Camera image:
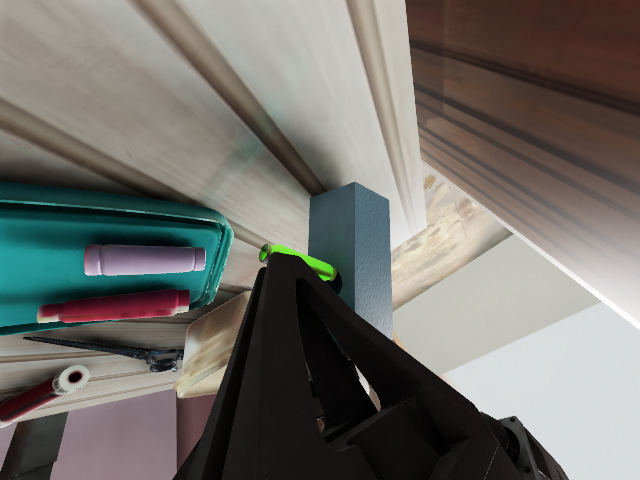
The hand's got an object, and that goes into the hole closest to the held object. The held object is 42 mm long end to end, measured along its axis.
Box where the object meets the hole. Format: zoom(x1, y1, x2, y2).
zoom(270, 230, 370, 330)
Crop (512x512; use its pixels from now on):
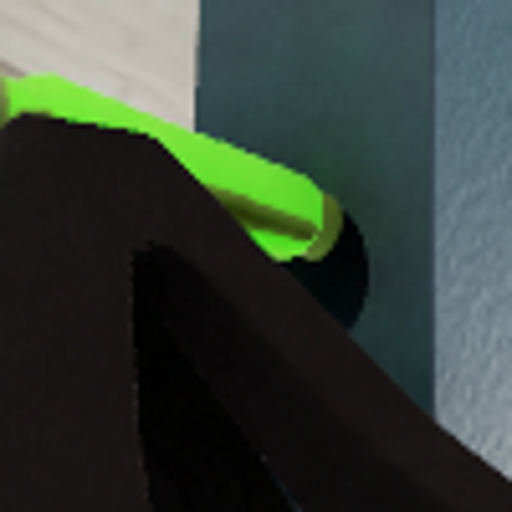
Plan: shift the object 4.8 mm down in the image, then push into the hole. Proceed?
No. Swing the object's tail end 12° down in the image, pivoting on its leading end. Then make that move, and push it straight in.
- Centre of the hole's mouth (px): (316, 271)
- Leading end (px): (318, 226)
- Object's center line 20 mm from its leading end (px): (175, 179)
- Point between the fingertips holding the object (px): (49, 169)
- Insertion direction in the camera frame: [0.72, 0.13, 0.68]
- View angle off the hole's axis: 43°
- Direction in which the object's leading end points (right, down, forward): [0.73, 0.33, 0.60]
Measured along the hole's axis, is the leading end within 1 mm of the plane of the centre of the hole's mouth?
Yes
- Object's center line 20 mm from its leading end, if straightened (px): (175, 223)
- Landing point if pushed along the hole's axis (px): (324, 226)
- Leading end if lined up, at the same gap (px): (311, 271)
